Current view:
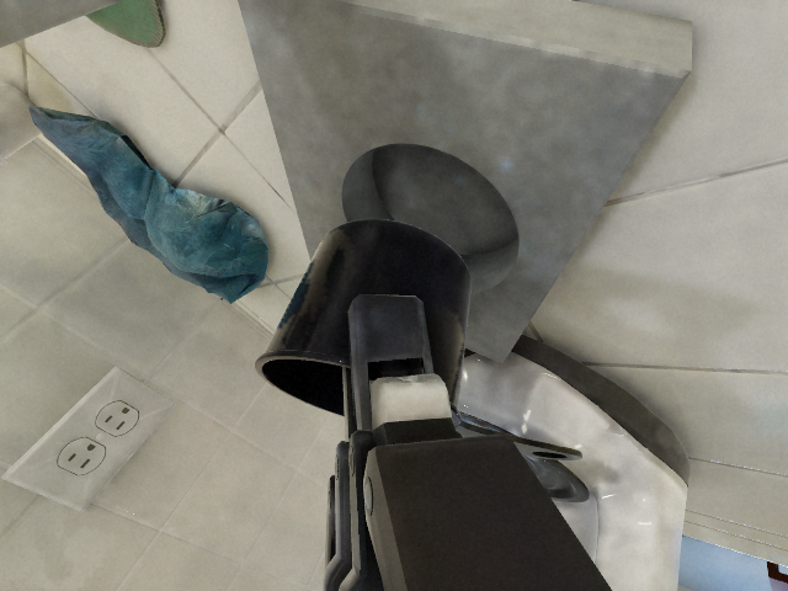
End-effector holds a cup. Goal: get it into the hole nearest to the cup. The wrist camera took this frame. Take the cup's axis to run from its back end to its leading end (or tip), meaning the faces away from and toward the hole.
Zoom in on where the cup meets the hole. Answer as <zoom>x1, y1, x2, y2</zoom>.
<zoom>280, 20, 620, 360</zoom>
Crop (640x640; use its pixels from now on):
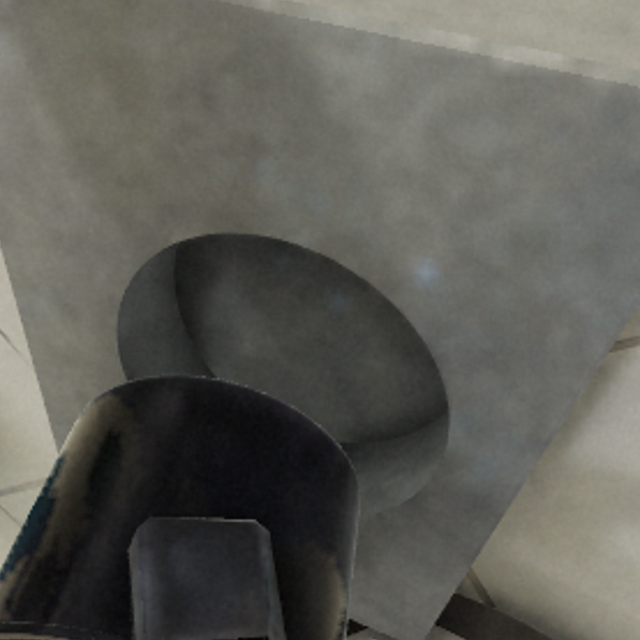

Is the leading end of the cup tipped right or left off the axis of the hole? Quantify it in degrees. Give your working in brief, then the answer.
Leading end at x=216, y=471
10 mm back along its center line: x=206, y=505
If it were straight, that would be at x=197, y=501
The difference has a component of 9.2 px right
At about 4.24 px/mm, that's 9.2 / 4.24 = 2.2 mm
Its back end leans asin(2.2 / 10) = 13° that way, so its leading end points left
Answer: left, 13°

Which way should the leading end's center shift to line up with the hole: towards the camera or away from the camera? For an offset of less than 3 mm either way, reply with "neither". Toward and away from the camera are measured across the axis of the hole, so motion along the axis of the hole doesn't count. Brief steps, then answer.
Leading end at x=216, y=471, hole at x=269, y=400
Gap along the axis ≈ 8.8 mm
Pushed straight in, it lands at x=231, y=446
Its miss has a component of 59.2 px away from the camera
Scale that way ≈ 2.71 px/mm
Offset = 59.2 / 2.71 = 21.8 mm
Answer: towards

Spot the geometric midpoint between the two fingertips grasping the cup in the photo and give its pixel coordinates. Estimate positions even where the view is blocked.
x=189, y=551

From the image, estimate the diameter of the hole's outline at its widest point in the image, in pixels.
359 px

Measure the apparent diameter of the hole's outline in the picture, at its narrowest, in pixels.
249 px

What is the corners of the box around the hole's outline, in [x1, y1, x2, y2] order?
[117, 233, 449, 519]

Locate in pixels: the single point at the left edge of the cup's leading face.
x=83, y=419

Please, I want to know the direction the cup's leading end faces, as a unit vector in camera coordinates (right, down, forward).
[0.24, -0.83, 0.50]

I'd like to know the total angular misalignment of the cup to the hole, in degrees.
13°

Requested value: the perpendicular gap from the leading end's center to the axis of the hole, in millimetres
22.0 mm
